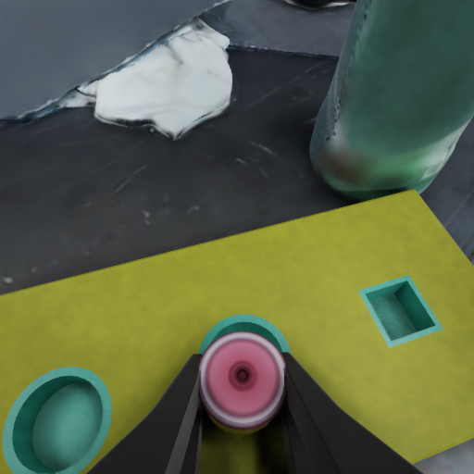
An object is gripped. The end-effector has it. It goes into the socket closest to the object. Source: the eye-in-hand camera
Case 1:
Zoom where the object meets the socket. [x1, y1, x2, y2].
[110, 214, 370, 474]
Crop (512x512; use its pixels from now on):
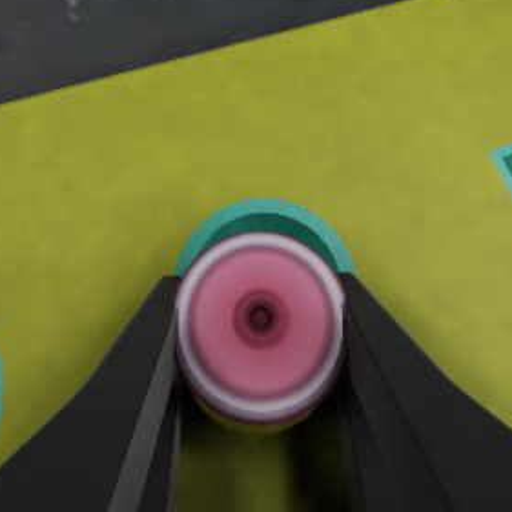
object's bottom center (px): [257, 343]
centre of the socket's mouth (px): [265, 287]
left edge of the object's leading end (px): [179, 343]
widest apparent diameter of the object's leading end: 170 px
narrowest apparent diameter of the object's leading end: 157 px
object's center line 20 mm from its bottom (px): [260, 318]
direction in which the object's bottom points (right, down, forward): [-0.01, 0.55, 0.84]
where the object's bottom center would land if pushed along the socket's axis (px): [257, 346]
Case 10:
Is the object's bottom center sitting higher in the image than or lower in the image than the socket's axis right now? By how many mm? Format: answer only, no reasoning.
lower, 9 mm
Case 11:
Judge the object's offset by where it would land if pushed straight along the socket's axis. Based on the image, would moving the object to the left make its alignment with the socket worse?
Yes
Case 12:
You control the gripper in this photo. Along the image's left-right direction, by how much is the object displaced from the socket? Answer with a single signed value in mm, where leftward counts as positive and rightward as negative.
+2 mm
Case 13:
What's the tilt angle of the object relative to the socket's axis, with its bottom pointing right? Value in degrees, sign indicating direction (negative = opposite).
1
